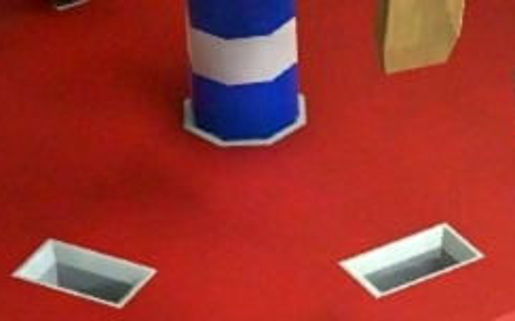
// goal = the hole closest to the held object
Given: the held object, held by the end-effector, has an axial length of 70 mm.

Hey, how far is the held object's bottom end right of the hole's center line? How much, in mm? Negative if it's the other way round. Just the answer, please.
+1

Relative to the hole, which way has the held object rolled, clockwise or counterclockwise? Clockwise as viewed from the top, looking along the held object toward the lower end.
Clockwise

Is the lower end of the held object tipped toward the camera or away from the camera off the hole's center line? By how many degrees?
Away, 2.8°

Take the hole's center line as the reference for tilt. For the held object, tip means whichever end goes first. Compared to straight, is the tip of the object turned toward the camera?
No

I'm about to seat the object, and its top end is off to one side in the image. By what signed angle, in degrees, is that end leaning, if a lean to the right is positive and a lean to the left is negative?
6.4°

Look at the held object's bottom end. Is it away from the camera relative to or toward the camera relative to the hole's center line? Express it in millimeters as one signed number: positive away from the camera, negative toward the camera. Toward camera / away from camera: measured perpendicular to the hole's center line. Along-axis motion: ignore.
0
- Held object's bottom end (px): [413, 66]
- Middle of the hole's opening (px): [411, 260]
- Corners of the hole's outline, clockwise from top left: [351, 264], [442, 230], [471, 255], [380, 290]
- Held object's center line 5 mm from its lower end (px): [417, 27]
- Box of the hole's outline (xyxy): [351, 230, 471, 290]
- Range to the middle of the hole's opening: 45.4 cm
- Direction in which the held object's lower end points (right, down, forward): [-0.07, 0.76, 0.64]
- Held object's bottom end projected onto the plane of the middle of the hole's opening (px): [416, 257]
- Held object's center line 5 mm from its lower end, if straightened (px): [412, 26]
